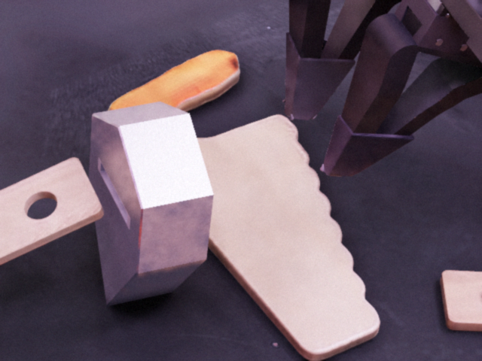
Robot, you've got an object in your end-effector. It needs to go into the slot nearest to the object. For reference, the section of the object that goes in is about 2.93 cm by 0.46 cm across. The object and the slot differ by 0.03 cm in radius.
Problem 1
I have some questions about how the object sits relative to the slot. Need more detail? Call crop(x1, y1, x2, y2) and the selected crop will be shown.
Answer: crop(0, 90, 180, 270)
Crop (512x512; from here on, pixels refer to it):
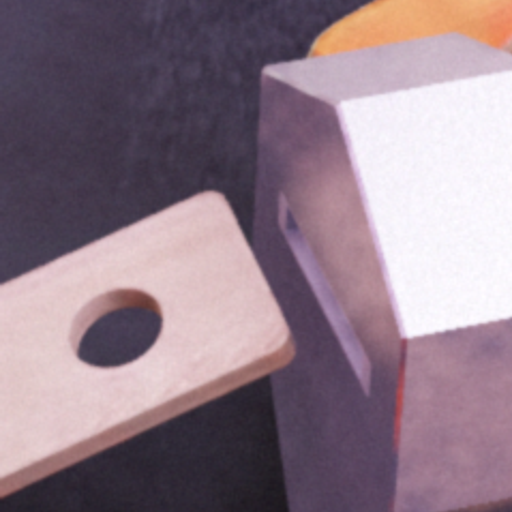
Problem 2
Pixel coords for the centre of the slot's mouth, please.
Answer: x=323, y=292
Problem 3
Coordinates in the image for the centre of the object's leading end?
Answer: x=260, y=270
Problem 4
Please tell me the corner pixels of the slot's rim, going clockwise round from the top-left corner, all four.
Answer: x=287, y=204, x=363, y=352, x=361, y=382, x=285, y=234
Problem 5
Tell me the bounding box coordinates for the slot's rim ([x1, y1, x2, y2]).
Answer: [285, 204, 363, 382]
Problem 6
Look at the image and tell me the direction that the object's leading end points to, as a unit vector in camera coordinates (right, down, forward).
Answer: [0.90, -0.42, 0.10]
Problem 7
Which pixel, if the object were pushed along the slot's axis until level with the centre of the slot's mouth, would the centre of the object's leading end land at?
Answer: x=304, y=262
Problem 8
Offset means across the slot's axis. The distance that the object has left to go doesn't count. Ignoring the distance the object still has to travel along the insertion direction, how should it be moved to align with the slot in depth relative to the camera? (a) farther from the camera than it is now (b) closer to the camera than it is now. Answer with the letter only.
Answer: b
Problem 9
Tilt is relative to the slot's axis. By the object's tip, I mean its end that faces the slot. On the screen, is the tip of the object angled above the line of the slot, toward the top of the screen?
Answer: Yes
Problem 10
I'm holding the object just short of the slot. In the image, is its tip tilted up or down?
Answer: Up
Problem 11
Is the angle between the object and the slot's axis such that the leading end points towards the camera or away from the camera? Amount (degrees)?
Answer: Towards, 14°
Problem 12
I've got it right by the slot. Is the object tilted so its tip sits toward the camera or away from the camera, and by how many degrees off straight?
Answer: Tip toward the camera, 14°
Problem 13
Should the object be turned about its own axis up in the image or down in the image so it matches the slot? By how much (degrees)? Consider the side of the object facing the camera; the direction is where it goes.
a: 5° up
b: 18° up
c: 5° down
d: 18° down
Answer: a
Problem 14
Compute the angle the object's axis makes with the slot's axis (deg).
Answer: 20°
